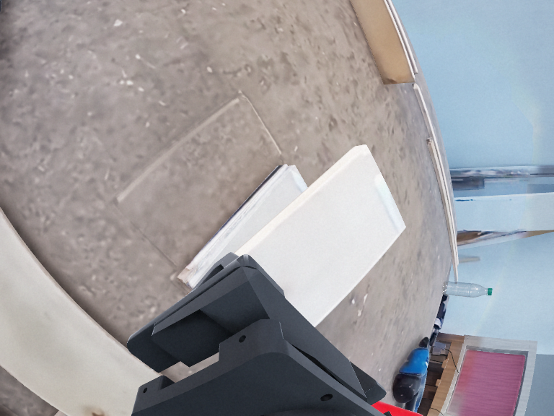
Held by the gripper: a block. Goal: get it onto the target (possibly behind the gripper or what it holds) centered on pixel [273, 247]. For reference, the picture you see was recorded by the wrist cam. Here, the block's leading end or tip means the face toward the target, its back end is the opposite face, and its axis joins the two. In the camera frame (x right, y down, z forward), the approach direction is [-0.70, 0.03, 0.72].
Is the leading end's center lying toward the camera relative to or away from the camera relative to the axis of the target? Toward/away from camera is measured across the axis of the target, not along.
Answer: toward
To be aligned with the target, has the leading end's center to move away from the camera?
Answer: yes
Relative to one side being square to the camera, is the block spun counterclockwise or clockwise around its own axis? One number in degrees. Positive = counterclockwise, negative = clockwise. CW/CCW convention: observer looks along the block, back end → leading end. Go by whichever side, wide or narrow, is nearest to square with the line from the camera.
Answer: -22.5
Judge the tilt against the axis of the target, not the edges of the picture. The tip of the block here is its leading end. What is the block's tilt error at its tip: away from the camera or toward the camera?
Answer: The tip is off by 20.7° away from the camera.
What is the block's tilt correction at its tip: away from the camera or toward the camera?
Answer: The tip needs 20.7° toward the camera.
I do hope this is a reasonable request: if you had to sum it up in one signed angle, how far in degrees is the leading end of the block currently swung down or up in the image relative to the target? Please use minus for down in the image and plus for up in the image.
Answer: +10.2°
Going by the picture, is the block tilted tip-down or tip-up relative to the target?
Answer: tip-up
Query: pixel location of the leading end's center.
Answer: (308, 256)
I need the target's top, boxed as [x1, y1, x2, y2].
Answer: [190, 163, 327, 339]
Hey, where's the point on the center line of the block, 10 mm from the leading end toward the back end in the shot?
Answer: (315, 260)
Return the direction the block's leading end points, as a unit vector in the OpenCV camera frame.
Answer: [-0.37, -0.08, 0.92]
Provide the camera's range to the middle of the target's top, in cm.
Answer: 24.3 cm
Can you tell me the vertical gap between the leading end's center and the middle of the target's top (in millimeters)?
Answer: 59.1
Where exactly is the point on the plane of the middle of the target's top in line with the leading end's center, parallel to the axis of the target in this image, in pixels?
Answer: (254, 249)
